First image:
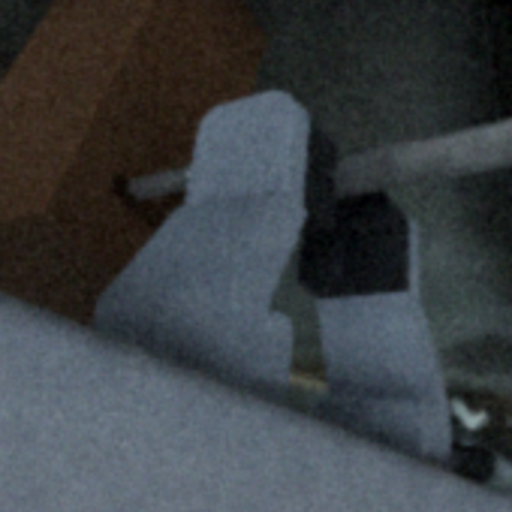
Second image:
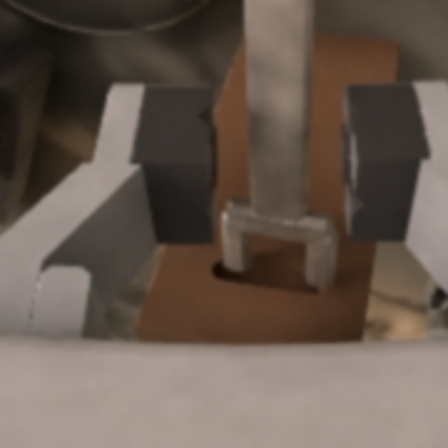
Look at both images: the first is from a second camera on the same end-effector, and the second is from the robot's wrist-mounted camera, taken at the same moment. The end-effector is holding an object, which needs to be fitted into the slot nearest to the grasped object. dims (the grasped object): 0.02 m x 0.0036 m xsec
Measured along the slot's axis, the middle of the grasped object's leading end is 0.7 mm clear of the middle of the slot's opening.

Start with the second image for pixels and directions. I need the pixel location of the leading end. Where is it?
x=278, y=274
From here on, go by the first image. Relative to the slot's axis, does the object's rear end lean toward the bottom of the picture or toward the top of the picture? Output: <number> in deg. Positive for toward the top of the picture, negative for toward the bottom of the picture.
0
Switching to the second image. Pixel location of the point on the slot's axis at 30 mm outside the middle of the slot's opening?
x=264, y=171
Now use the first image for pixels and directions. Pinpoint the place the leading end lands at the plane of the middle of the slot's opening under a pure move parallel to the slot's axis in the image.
x=151, y=214
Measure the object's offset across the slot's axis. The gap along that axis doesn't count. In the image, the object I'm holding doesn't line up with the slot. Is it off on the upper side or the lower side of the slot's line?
lower
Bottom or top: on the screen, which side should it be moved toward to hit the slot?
top
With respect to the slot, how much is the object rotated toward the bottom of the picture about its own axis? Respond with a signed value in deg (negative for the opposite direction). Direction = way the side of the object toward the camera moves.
-2
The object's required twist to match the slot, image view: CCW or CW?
CCW
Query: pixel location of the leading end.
x=154, y=213
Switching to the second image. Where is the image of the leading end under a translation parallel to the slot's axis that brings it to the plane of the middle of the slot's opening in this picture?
x=278, y=277
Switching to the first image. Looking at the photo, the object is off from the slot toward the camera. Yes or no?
No
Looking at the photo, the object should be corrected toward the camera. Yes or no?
Yes
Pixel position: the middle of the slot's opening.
x=145, y=210
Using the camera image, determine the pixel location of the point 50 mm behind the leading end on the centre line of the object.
x=381, y=168
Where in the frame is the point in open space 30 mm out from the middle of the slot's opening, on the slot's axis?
x=269, y=185
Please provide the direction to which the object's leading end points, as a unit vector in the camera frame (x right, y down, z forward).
[-0.84, 0.20, 0.50]
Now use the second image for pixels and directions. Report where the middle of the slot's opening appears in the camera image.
x=268, y=277
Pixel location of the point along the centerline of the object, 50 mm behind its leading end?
x=279, y=68
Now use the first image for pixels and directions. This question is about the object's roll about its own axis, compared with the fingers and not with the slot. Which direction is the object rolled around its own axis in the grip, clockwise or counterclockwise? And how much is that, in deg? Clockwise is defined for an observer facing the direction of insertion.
clockwise, 14°
